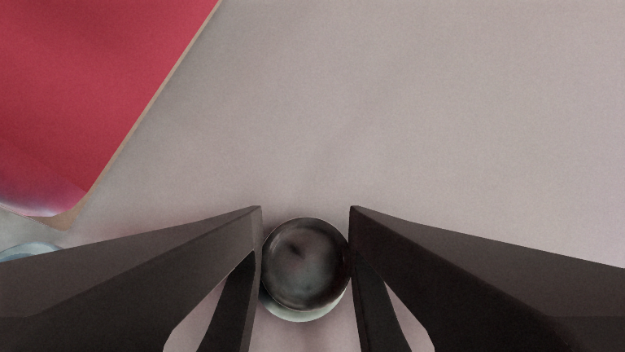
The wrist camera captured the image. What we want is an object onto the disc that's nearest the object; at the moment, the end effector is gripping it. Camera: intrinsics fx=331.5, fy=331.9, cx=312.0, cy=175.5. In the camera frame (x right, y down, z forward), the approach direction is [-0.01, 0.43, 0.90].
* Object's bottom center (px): [305, 262]
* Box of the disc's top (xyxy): [251, 221, 348, 320]
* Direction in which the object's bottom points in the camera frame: [0.00, 0.47, 0.88]
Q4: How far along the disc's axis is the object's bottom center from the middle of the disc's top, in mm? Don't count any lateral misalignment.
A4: Unclear when looking along the axis: about 0 to 8 mm. A look from the side would settle it.
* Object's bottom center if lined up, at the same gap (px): [299, 265]
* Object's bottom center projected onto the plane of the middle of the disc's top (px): [305, 265]
